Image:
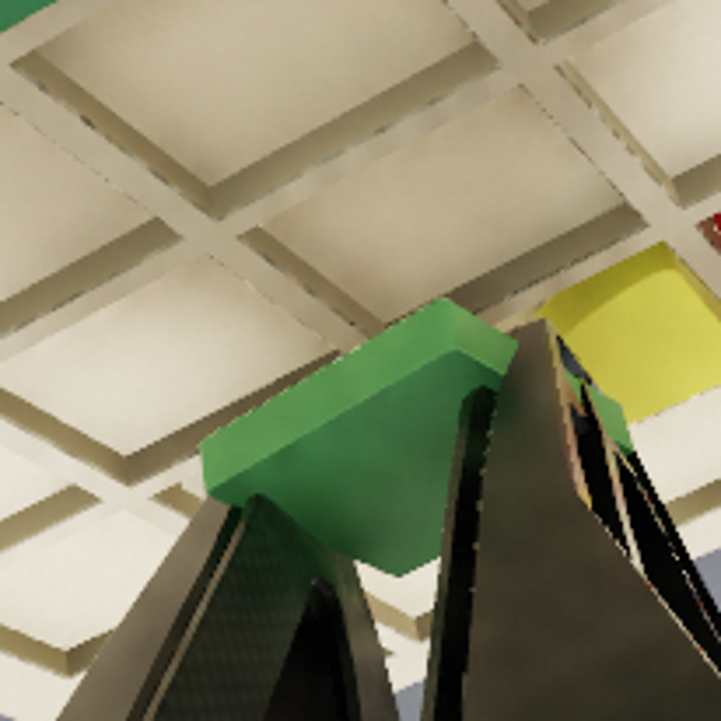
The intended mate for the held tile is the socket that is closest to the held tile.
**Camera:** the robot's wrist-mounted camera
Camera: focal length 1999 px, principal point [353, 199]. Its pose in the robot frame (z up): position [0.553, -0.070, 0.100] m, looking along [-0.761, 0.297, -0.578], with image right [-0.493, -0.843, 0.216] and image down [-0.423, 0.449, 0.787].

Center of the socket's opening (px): [451, 231]
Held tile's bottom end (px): [413, 421]
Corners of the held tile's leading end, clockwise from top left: [193, 441], [442, 291], [625, 403], [388, 531]
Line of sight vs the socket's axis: 56°
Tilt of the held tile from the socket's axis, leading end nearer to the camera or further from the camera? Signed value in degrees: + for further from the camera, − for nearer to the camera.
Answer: 2
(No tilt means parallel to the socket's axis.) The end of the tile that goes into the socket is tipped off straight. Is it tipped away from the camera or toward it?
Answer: away
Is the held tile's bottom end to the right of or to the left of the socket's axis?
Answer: Left
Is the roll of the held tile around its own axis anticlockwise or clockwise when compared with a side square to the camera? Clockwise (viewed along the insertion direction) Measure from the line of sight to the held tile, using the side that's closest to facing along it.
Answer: Anticlockwise
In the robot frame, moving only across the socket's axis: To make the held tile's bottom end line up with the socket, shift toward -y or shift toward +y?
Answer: -y
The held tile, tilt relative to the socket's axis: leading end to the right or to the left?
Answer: Right
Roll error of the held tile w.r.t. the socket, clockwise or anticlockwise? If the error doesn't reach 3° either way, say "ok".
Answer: Anticlockwise
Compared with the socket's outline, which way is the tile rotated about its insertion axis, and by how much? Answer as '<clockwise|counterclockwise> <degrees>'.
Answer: counterclockwise 9
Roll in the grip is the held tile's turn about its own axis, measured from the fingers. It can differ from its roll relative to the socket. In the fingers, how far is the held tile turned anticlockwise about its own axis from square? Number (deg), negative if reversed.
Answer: 9
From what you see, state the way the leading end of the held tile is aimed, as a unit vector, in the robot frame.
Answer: [-0.05, -0.03, -1.00]
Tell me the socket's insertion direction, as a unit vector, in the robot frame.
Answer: [0.00, 0.00, -1.00]
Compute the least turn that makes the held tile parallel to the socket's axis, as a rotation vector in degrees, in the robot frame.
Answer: [2, -3, 0]
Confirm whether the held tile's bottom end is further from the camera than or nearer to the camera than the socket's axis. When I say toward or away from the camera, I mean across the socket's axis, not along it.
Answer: Further
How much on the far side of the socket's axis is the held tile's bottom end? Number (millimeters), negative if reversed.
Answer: 1.4
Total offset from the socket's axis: 7.5 mm
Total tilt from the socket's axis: 4°
